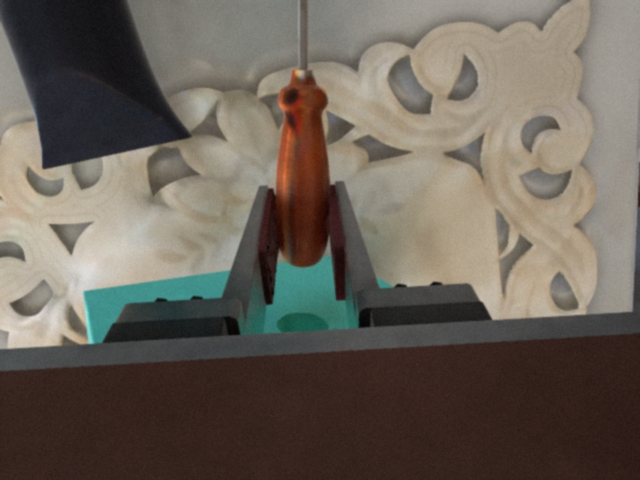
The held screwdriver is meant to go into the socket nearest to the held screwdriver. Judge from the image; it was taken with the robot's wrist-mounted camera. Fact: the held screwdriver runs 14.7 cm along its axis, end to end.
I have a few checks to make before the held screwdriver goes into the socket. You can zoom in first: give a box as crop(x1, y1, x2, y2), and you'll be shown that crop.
crop(130, 60, 490, 420)
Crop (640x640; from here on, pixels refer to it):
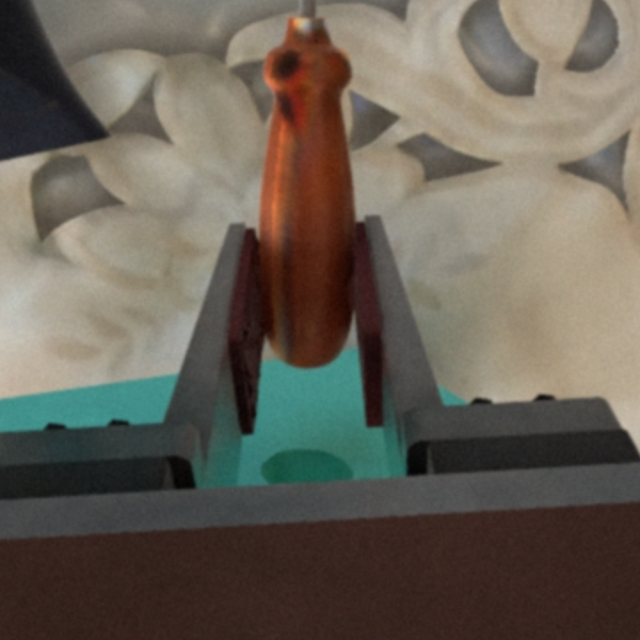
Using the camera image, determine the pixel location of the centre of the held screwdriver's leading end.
[307, 361]
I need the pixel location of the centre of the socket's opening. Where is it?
[307, 471]
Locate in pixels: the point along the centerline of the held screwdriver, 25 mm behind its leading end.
[307, 253]
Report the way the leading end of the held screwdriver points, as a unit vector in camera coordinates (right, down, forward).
[-0.02, 0.92, 0.40]
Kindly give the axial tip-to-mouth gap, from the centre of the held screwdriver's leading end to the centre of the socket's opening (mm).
29
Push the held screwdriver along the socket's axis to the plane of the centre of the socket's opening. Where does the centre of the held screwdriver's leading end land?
[297, 476]
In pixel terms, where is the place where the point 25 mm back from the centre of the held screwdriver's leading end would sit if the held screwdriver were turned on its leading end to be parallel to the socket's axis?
[316, 250]
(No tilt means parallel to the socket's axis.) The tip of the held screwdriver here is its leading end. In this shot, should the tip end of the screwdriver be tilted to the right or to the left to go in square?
It should be tilted to the left.
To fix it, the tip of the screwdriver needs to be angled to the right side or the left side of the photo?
It needs to be angled to the left side.
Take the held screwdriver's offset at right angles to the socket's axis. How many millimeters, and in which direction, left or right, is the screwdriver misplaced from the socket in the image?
2 mm, left
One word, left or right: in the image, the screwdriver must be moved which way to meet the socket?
right
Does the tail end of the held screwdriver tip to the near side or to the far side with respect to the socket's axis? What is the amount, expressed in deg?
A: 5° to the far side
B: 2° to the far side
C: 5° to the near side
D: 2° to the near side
C
